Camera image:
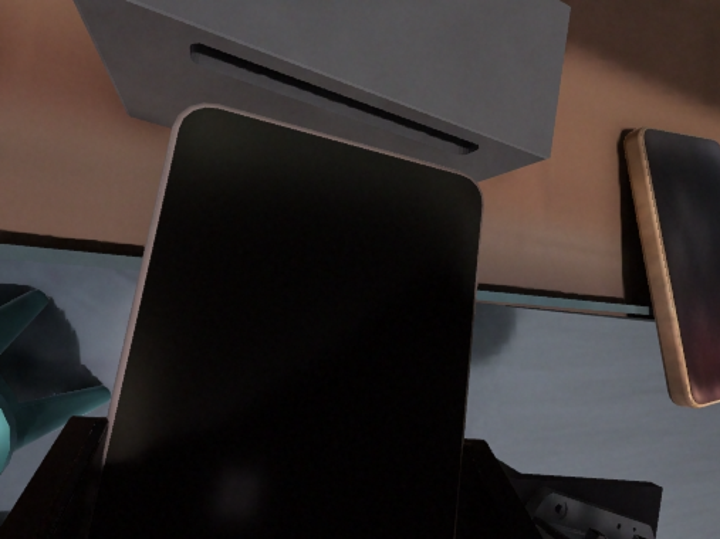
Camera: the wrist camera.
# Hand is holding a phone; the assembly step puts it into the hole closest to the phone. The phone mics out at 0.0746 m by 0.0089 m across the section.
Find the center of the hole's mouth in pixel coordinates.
(350, 108)
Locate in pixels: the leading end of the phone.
(347, 144)
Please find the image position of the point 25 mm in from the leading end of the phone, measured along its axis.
(332, 245)
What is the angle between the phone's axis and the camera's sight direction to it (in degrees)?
63.5°
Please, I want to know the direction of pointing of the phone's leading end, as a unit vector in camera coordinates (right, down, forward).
[0.13, -0.98, 0.16]
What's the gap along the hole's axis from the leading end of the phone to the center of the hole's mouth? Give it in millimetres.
10.9 mm
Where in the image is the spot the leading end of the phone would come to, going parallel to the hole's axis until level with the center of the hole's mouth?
(354, 101)
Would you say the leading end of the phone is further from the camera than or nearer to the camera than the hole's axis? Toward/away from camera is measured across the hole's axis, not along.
Nearer
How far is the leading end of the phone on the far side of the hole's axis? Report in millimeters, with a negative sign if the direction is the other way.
-4.1
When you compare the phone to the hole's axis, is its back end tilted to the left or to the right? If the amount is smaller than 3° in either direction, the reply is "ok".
ok
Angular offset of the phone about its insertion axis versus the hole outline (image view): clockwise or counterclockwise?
counterclockwise
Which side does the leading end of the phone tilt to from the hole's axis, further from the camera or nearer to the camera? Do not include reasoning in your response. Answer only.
Further
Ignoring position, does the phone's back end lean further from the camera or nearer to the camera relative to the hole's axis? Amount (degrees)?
Nearer, 5.3°
